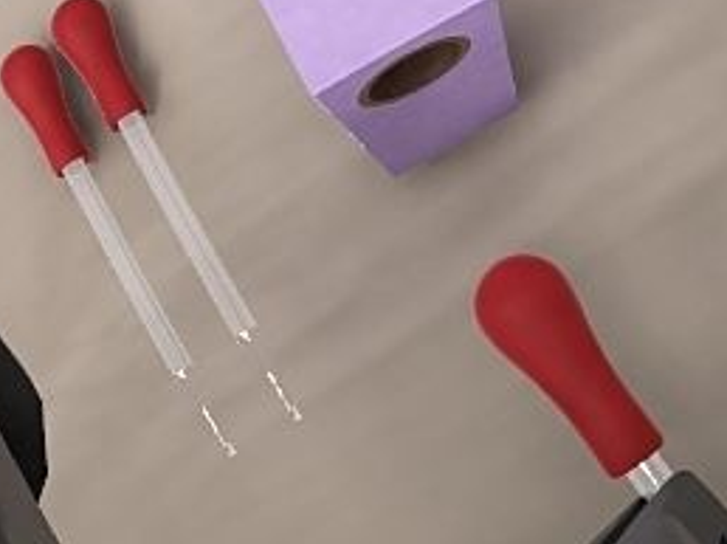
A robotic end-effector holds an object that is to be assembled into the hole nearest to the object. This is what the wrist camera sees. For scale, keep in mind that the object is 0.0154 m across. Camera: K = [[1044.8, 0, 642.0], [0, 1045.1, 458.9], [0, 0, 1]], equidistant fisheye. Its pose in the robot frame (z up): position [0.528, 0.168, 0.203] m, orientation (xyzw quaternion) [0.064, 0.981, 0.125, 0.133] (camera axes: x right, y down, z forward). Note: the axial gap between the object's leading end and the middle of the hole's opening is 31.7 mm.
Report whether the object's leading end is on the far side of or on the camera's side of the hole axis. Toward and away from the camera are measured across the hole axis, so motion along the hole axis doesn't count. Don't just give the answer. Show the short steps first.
Leading end at [494, 263], hole at [414, 72]
Gap along the axis ≈ 31.7 mm
Pushed straight in, it lands at [397, 91]
Its miss has a component of 8.8 px away from the camera
Scale that way ≈ 1.93 px/mm
Offset = 8.8 / 1.93 = 4.6 mm
=> Far side

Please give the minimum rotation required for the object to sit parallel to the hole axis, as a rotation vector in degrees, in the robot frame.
[2, 1, -7]

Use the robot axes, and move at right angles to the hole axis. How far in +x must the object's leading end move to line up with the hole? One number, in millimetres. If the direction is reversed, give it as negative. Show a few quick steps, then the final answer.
Move right ≈ 3.8 mm, along [-0.87, -0.33, -0.36]
Move away from the camera ≈ -4.6 mm, along [0.34, 0.13, -0.93]
x: 3.8 × -0.87 + -4.6 × 0.34 = -4.9 mm
=> -4.9

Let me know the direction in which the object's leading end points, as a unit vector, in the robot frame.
[0.46, -0.89, 0.04]

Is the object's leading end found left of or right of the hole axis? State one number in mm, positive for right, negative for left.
-3.8

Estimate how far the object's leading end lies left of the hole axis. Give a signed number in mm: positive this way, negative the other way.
3.8

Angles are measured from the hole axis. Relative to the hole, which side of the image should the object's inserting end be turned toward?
Right

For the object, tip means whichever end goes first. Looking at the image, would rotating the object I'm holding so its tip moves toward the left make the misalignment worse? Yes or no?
Yes

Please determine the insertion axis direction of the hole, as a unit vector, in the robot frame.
[0.36, -0.93, 0.00]
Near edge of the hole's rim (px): [407, 57]
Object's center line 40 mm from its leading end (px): [648, 472]
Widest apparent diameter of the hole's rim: 106 px
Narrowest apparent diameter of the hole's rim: 32 px
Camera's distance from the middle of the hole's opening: 16.4 cm
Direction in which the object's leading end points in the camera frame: [-0.59, -0.80, -0.12]
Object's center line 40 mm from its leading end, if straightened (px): [622, 489]
